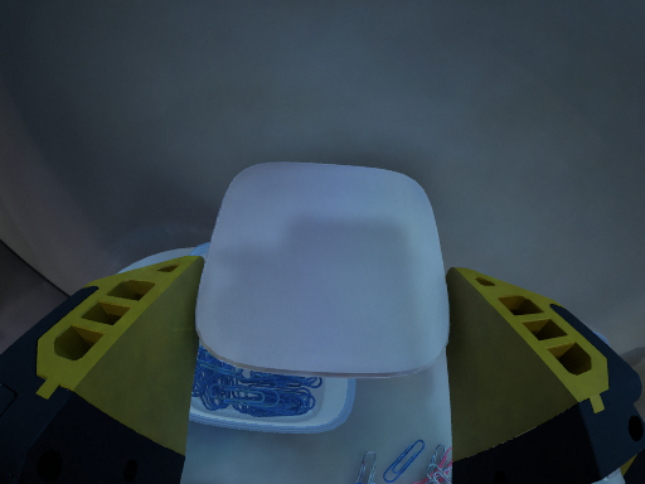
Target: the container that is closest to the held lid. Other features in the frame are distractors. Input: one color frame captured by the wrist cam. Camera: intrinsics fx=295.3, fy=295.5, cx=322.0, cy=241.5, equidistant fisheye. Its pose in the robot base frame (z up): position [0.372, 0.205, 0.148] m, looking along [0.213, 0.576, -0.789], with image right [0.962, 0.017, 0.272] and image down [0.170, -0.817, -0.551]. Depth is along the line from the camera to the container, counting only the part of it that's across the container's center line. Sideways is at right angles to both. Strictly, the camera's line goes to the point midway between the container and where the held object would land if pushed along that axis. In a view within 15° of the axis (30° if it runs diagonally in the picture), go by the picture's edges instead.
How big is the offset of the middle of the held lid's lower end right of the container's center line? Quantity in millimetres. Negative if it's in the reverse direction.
9.3
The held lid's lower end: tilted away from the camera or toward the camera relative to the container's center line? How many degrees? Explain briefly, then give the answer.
Lower end at (326, 257)
10 mm back along its center line: (328, 241)
If it were straight, that would be at (335, 240)
The difference has a component of 3.4 px toward the camera
At about 2.5 px/mm, that's 3.4 / 2.5 = 1.4 mm
Its rear end leans asin(1.4 / 10) = 8° that way, so its lower end points away from the camera
So: Away, 8 deg
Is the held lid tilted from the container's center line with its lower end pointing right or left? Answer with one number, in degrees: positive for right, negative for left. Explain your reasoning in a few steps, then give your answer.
Lower end at (326, 257)
10 mm back along its center line: (328, 241)
If it were straight, that would be at (335, 240)
The difference has a component of 6.2 px left
At about 3.2 px/mm, that's 6.2 / 3.2 = 1.9 mm
Its rear end leans asin(1.9 / 10) = 11° that way, so its lower end points right
So: 11
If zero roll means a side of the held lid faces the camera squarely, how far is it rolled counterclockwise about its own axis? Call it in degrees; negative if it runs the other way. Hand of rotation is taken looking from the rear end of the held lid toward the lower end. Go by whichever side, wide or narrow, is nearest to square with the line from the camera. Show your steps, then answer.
Across its lower end, its midline runs from (213, 249) to (437, 263)
Square to the camera, that would run from (215, 243) to (437, 269)
So it's rolled about 4° counterclockwise
So: 4
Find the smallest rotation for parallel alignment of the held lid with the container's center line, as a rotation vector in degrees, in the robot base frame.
[-4, 13, 0]
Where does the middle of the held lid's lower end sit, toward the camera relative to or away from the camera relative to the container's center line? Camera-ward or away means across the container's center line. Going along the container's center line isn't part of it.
Away
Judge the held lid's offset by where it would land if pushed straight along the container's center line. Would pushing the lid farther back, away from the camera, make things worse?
Yes
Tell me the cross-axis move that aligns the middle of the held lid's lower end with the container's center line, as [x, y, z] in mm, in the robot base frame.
[-16.7, -19.8, 0.0]
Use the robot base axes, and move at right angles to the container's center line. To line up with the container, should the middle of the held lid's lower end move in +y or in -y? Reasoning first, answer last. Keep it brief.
Move right ≈ -9.3 mm, along [0.94, -0.33, 0.00]
Move away from the camera ≈ -24.2 mm, along [0.33, 0.94, 0.00]
y: -9.3 × -0.33 + -24.2 × 0.94 = -19.7 mm
So: -y
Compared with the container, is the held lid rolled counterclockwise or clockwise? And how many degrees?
Clockwise, 1 deg
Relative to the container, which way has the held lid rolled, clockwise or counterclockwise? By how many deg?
Clockwise, 1 deg
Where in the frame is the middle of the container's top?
(263, 330)
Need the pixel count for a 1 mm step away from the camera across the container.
2.5
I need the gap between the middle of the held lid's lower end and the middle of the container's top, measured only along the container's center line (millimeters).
26.8 mm
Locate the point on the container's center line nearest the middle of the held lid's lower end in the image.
(271, 304)
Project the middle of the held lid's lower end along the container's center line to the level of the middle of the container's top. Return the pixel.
(308, 289)
